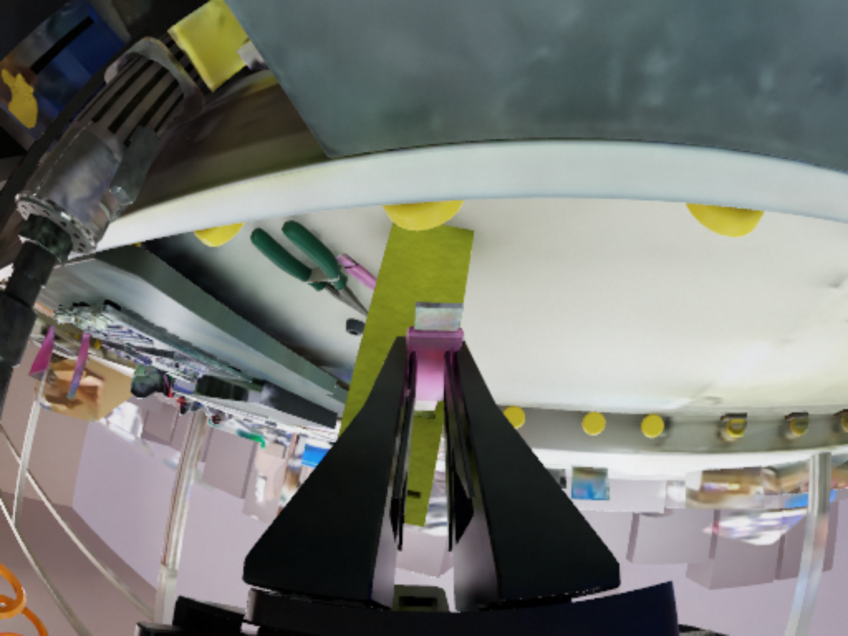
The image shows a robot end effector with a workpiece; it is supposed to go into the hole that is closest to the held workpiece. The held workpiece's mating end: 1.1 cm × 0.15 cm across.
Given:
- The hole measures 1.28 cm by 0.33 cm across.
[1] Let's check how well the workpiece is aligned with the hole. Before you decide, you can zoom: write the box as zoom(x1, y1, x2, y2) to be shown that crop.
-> zoom(350, 300, 520, 470)
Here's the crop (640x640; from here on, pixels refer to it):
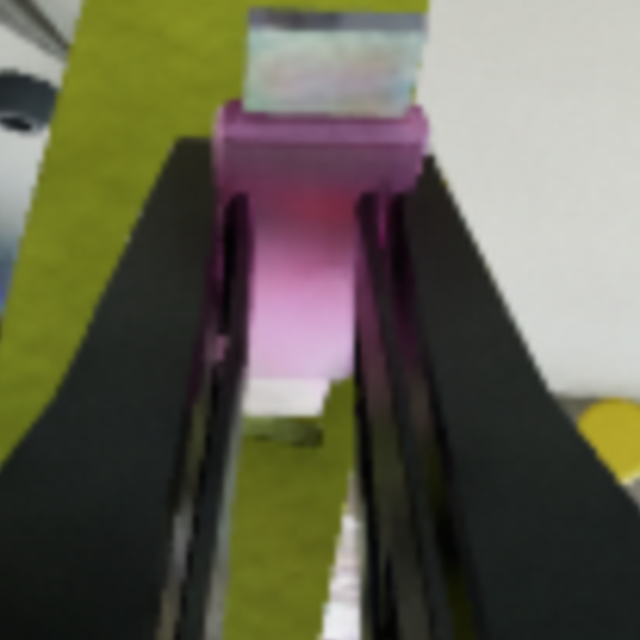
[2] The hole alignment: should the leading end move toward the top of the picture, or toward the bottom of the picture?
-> Down
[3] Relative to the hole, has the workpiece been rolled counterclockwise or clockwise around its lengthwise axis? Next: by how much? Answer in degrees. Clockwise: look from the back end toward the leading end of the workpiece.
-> Counterclockwise, 9.5°
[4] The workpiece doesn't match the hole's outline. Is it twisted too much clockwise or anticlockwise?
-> anticlockwise
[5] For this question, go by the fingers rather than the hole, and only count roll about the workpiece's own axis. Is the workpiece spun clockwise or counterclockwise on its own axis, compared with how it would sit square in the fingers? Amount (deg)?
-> Counterclockwise, 0.8°
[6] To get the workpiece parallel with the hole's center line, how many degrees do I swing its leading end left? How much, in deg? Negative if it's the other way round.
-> 0.6
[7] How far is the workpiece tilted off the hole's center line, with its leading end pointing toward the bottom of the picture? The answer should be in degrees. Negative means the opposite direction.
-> 3.3
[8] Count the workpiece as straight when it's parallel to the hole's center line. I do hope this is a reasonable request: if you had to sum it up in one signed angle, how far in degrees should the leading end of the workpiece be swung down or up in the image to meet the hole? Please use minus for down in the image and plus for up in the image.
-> +3.3°
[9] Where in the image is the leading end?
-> (277, 408)
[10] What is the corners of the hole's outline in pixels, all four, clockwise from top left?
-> (229, 407), (324, 425), (320, 449), (224, 431)
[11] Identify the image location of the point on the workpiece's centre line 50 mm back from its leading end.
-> (295, 296)
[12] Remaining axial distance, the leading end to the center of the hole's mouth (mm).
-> Unclear from nearly end-on: about 0 to 17 mm. A look from the side would settle it.
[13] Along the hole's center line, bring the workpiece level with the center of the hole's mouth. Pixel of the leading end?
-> (275, 413)
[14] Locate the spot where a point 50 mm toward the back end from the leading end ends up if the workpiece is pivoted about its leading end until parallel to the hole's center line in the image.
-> (300, 325)
